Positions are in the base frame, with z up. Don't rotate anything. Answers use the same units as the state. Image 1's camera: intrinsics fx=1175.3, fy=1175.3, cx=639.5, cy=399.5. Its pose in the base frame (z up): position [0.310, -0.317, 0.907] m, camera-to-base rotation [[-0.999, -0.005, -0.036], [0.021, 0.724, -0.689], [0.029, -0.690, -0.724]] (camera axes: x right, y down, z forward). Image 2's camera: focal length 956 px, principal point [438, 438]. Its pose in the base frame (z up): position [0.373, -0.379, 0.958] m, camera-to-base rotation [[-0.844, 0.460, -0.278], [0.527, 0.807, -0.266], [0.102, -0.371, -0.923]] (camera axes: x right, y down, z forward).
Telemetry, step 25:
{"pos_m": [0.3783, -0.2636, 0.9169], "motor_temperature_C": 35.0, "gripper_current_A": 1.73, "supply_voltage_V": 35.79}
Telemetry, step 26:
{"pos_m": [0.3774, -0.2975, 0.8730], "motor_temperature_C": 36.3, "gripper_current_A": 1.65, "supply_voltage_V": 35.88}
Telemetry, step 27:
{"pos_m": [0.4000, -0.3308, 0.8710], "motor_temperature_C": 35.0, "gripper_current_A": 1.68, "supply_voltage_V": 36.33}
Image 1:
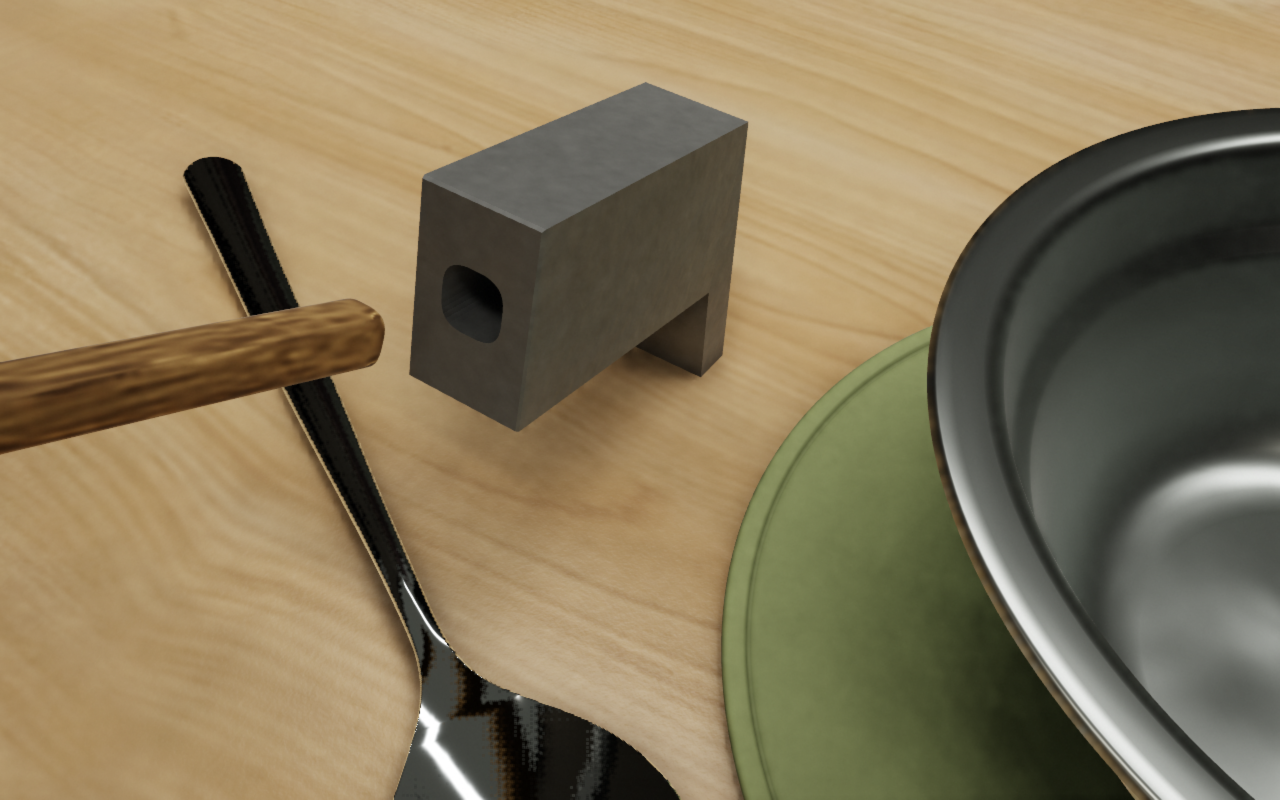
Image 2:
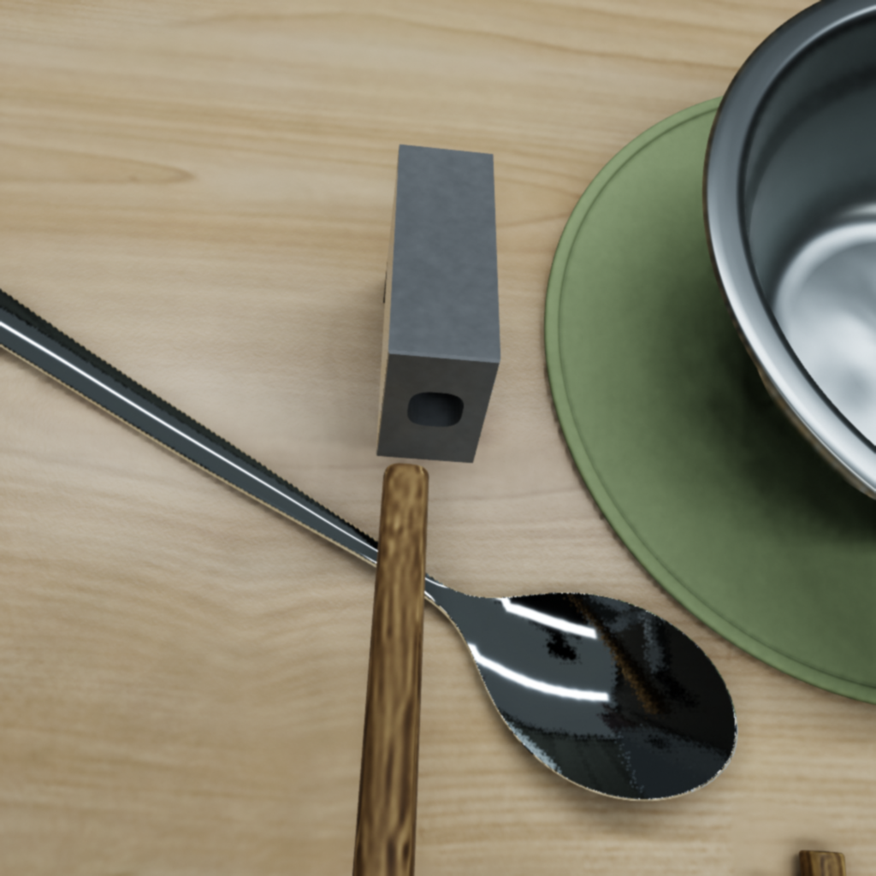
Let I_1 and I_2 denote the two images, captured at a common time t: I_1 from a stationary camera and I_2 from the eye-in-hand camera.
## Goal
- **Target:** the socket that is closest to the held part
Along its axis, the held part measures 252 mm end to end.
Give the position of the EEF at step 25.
[0.3783, -0.2636, 0.9169]
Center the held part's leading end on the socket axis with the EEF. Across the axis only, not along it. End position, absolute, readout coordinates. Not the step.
[0.3962, -0.3282, 0.8708]
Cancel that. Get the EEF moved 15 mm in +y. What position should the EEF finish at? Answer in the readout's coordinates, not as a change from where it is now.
[0.4000, -0.3158, 0.8710]
